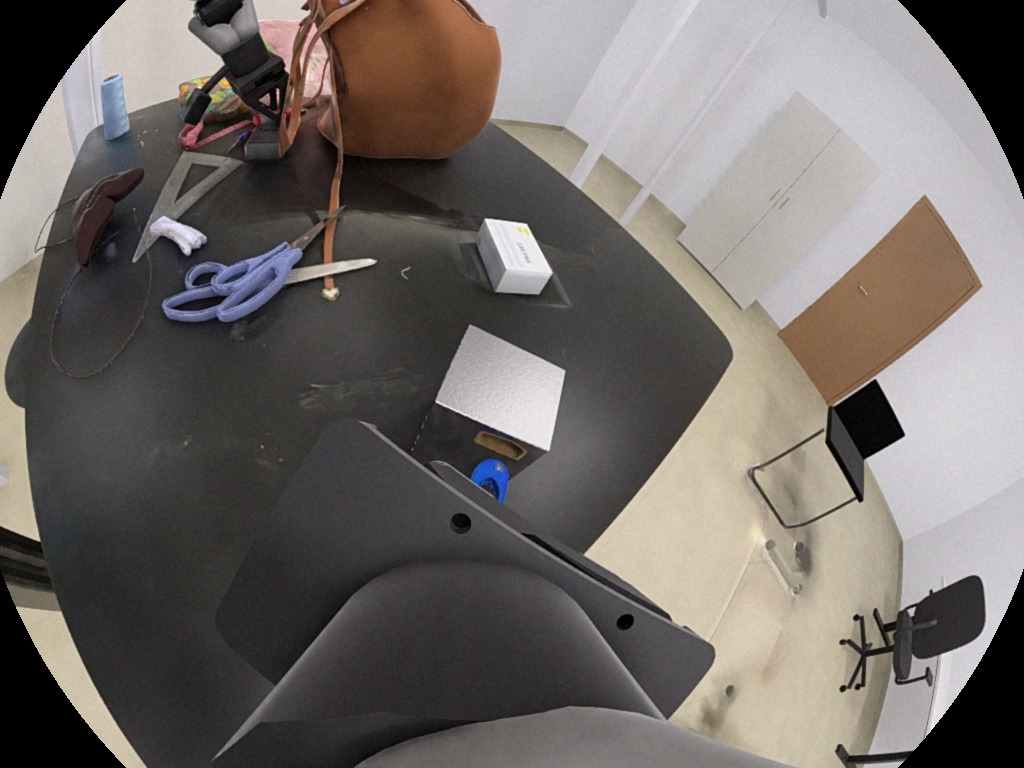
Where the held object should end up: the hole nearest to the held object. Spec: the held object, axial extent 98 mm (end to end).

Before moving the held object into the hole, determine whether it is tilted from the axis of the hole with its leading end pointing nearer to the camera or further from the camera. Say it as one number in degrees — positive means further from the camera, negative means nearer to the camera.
4
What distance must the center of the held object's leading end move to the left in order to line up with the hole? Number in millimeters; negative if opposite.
-0.3
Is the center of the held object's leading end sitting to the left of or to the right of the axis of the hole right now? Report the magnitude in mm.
0.3 mm left
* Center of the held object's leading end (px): (495, 462)
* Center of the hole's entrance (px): (501, 445)
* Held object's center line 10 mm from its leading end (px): (490, 479)
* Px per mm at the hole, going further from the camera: 0.9
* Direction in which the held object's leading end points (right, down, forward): [0.23, -0.72, 0.66]
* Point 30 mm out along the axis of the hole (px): (486, 496)
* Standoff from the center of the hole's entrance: 10.6 mm
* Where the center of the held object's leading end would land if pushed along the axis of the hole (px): (500, 445)
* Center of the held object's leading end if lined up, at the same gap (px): (496, 462)
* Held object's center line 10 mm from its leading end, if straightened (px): (490, 479)
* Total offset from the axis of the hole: 0.3 mm
